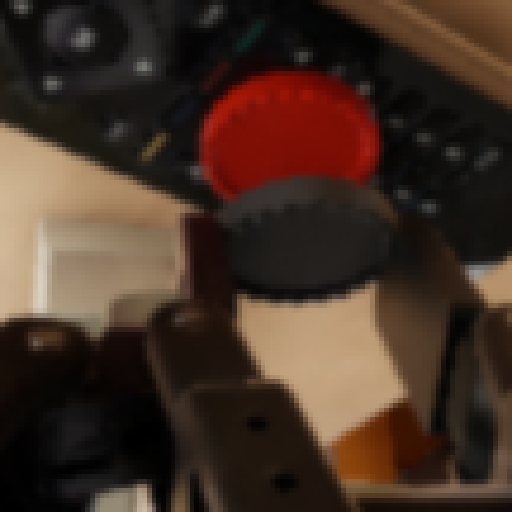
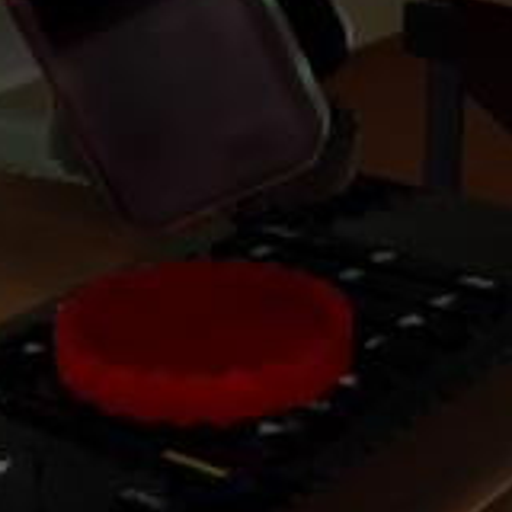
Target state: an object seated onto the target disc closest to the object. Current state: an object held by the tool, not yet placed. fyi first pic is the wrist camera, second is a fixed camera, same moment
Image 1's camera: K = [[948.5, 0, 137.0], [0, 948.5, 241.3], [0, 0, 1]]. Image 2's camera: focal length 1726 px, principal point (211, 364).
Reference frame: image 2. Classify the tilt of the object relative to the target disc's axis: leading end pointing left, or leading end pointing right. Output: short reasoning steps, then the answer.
Leading end at (200, 160)
10 mm back along its center line: (209, 70)
If it were straight, that would be at (197, 69)
The difference has a component of 11.4 px right
At about 9.58 px/mm, that's 11.4 / 9.58 = 1.2 mm
Its rear end leans asin(1.2 / 10) = 7° that way, so its leading end points left
So: left
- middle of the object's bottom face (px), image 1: (300, 229)
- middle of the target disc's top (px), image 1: (290, 159)
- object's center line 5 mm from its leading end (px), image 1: (302, 253)
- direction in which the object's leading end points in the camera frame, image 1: [0.01, -0.84, 0.55]
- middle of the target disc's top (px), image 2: (202, 309)
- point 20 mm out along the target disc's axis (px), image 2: (197, 136)
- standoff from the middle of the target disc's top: 17.2 mm
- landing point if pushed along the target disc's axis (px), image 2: (204, 308)
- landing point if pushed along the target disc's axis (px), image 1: (292, 159)
